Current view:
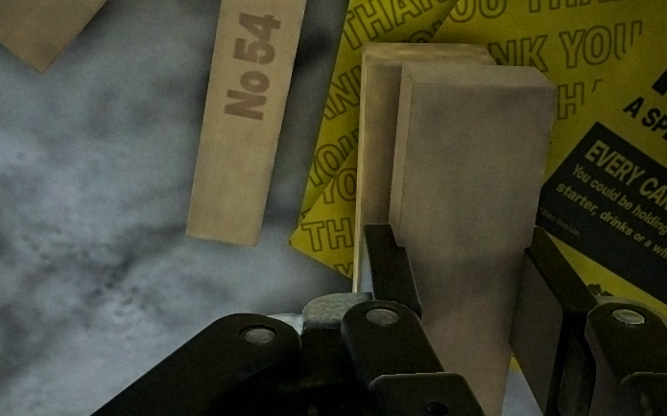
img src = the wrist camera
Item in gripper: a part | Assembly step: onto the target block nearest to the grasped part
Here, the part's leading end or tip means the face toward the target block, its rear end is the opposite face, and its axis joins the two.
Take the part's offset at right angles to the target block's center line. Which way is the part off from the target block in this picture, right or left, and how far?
Right, 5.1 mm

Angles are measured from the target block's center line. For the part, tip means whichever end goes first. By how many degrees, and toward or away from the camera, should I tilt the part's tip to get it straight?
2 degrees, toward the camera.

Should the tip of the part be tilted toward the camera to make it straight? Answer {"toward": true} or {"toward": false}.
{"toward": true}

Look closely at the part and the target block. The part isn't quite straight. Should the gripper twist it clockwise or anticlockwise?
anticlockwise

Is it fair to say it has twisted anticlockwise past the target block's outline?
No
